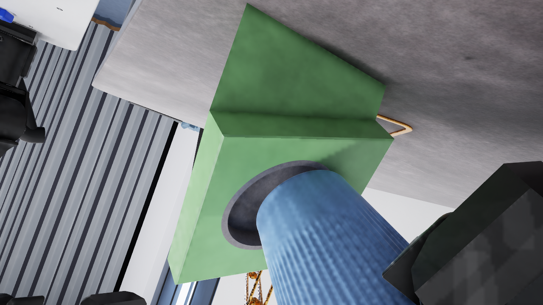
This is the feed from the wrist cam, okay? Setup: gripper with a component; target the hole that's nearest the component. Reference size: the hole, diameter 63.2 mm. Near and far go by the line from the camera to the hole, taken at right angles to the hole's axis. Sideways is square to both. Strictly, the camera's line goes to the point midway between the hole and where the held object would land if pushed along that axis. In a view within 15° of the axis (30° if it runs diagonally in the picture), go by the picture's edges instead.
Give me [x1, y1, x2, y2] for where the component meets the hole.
[210, 85, 430, 305]
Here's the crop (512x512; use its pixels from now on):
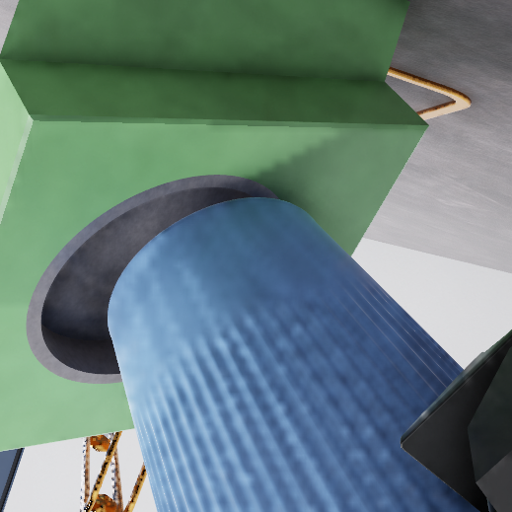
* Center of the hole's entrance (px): [163, 286]
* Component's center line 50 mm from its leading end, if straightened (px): [322, 449]
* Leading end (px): [214, 282]
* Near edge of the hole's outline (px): [117, 216]
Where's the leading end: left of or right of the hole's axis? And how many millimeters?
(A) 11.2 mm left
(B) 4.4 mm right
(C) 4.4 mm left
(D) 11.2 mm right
D
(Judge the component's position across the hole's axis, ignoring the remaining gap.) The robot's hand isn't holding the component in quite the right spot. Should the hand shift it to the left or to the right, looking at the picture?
It should shift it to the left.
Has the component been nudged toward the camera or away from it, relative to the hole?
Away from it
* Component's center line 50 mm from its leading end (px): [311, 450]
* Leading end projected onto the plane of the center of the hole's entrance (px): [210, 274]
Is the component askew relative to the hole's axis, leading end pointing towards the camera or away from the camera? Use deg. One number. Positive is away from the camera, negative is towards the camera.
2
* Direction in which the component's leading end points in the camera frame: [-0.35, -0.61, 0.71]
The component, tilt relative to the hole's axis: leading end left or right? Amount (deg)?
Right, 2°
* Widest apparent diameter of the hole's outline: 260 px
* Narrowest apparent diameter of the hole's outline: 151 px
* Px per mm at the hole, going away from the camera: 2.4
